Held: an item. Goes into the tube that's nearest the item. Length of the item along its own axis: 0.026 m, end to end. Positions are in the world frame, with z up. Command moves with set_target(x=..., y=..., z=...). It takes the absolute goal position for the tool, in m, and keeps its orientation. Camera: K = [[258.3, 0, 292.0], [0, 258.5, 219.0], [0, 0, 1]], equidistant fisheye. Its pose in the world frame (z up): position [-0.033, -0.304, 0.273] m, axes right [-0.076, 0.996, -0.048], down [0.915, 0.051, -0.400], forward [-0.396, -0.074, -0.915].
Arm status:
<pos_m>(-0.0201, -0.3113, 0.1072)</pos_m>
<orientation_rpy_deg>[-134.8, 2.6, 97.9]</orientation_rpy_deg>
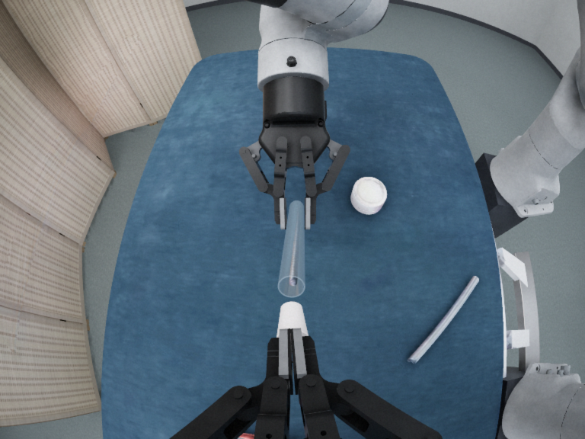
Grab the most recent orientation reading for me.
[-134.8, 2.6, 97.9]

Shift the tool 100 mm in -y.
set_target(x=-0.0201, y=-0.4113, z=0.1072)

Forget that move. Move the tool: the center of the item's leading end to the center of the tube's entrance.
set_target(x=-0.0363, y=-0.3131, z=0.0963)
